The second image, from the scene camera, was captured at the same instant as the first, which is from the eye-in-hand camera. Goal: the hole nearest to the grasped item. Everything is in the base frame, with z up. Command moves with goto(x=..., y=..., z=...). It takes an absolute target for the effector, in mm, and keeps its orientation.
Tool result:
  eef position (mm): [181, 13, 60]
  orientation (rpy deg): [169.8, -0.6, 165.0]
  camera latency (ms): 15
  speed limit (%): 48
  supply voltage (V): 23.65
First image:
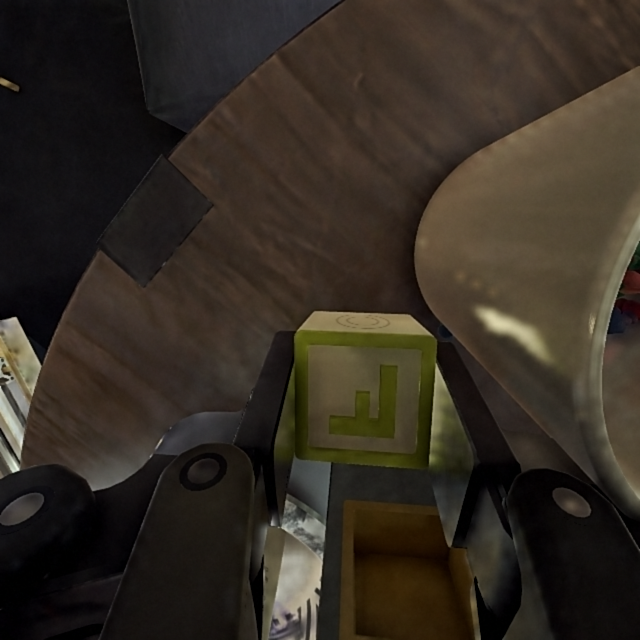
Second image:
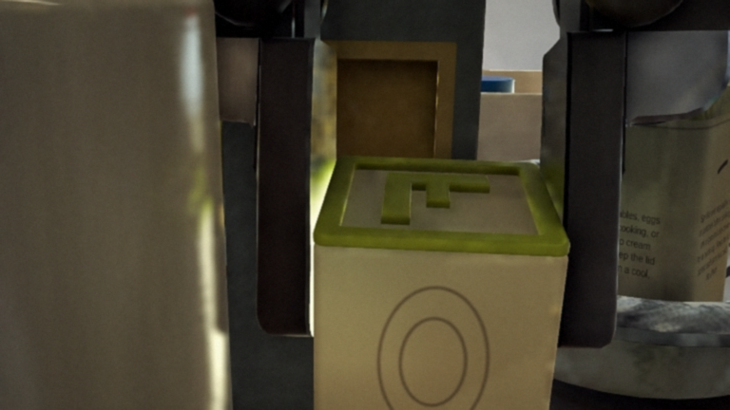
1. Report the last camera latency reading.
15 ms
